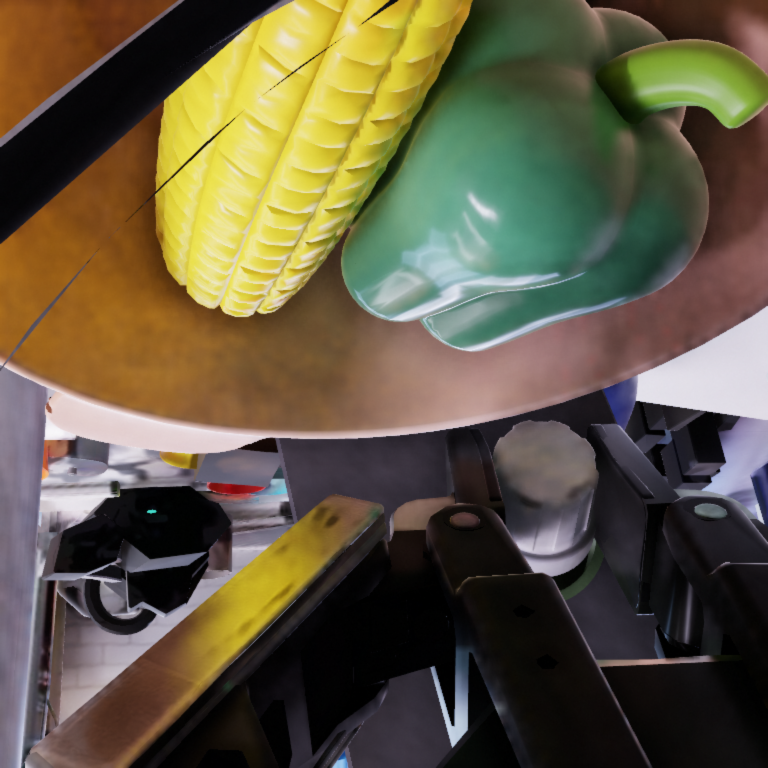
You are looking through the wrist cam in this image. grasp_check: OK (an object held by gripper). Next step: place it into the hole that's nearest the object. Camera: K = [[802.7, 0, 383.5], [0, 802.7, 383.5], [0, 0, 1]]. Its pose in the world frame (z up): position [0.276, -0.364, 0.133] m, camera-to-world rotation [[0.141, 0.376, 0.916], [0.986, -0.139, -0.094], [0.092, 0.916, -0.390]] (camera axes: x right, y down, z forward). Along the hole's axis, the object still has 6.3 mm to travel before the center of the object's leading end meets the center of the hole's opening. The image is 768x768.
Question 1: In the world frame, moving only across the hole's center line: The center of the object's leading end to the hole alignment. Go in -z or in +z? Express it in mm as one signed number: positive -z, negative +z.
0.0
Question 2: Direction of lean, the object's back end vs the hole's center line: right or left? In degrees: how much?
4° right
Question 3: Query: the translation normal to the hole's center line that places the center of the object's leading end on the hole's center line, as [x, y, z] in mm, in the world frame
[0.0, -0.1, 0.0]
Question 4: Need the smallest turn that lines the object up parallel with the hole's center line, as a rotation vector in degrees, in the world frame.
[0, 15, 5]
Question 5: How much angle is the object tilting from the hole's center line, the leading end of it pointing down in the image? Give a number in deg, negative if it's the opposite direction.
15
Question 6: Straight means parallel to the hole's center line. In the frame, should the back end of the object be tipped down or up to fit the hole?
down
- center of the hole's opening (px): (531, 529)
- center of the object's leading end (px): (533, 522)
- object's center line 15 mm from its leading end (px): (541, 486)
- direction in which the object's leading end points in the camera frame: [0.05, 0.61, 0.79]
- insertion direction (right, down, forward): [0.12, 0.38, 0.92]
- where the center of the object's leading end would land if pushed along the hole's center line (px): (532, 529)
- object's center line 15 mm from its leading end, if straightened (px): (538, 505)
